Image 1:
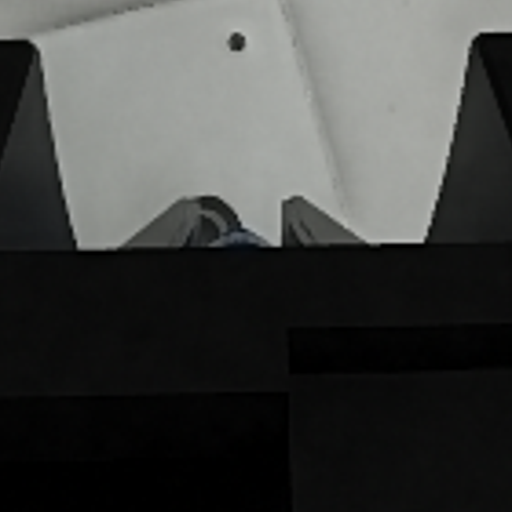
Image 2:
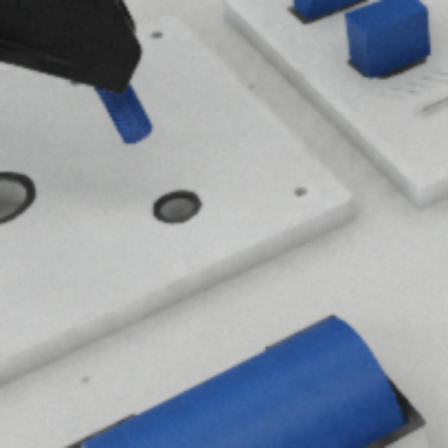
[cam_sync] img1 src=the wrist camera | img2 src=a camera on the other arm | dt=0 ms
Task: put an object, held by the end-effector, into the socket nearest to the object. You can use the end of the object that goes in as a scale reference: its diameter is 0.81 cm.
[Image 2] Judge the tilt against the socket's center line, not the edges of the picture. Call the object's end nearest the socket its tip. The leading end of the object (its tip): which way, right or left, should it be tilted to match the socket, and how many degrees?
Left, 12°
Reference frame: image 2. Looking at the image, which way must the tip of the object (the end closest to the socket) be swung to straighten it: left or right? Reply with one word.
left
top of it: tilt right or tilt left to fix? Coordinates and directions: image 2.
right
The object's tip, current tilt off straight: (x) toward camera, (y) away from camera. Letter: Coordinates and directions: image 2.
x
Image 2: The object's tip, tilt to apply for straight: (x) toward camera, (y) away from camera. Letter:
y
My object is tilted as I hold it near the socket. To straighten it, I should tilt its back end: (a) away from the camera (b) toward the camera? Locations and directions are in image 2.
b
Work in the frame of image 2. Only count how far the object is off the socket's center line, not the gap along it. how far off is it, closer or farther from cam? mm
closer, 1.3 mm
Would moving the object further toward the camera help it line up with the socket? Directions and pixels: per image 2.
No
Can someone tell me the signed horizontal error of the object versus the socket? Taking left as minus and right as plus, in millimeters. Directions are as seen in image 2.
-5.0 mm
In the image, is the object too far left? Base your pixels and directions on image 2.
Yes
